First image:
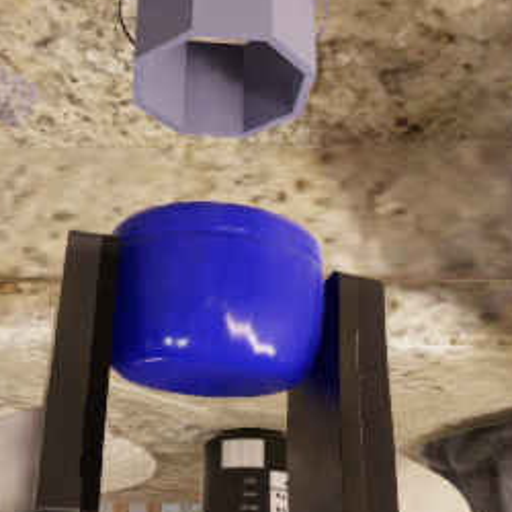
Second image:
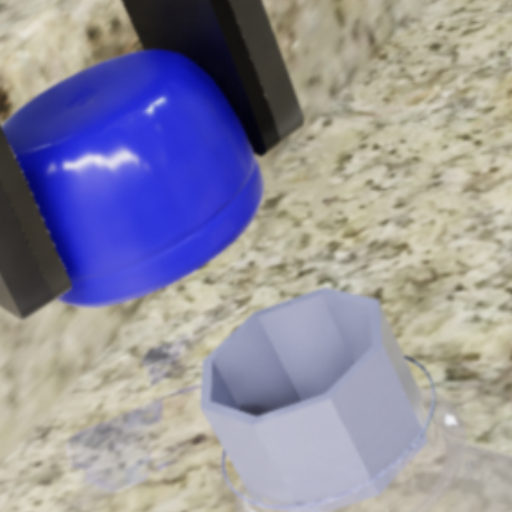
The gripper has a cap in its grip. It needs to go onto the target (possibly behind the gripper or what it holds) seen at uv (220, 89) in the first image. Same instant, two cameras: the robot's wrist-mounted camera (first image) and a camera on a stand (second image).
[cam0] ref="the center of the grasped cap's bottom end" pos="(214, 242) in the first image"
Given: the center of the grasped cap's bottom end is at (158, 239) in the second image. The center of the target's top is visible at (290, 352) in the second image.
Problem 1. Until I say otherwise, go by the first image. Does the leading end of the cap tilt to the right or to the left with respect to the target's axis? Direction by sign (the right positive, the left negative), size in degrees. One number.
+2

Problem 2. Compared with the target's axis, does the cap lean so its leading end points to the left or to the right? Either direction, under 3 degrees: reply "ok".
ok

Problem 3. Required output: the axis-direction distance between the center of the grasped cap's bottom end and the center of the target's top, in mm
16.6 mm

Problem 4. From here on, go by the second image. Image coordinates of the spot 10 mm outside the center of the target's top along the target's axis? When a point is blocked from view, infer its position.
(259, 291)

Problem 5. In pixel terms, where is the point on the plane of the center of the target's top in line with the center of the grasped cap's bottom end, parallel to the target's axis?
(211, 337)

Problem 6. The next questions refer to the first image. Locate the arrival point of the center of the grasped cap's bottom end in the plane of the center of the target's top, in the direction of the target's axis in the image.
(217, 145)

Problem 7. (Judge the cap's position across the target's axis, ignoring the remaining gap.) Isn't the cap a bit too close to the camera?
No

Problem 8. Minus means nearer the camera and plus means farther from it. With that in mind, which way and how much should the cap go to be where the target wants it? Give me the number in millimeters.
-14.9 mm

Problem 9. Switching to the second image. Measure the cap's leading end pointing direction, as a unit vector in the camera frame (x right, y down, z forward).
[0.37, 0.78, 0.51]

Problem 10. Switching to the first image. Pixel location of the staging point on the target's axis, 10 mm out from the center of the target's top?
(219, 150)

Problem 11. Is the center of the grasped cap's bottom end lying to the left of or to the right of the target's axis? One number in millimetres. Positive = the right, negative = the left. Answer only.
-0.4

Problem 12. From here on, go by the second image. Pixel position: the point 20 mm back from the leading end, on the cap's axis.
(83, 103)

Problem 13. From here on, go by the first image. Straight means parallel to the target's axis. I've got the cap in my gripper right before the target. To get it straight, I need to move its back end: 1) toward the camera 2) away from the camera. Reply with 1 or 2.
1

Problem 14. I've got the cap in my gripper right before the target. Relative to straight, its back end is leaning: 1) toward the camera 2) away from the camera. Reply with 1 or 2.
2

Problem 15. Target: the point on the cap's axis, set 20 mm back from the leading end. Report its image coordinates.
(206, 376)

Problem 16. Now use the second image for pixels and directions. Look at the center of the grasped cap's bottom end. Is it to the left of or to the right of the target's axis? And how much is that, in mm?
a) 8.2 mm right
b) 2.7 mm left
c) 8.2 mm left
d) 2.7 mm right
c

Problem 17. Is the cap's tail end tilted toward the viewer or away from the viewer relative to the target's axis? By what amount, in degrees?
Away, 4 degrees

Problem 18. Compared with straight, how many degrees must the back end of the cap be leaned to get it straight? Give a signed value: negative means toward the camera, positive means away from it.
-4°

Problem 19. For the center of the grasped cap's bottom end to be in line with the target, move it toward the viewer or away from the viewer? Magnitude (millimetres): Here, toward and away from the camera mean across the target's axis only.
Toward, 12.4 mm

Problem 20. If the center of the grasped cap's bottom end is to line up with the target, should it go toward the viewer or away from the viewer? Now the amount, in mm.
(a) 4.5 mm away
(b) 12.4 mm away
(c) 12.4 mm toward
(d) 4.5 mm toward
c
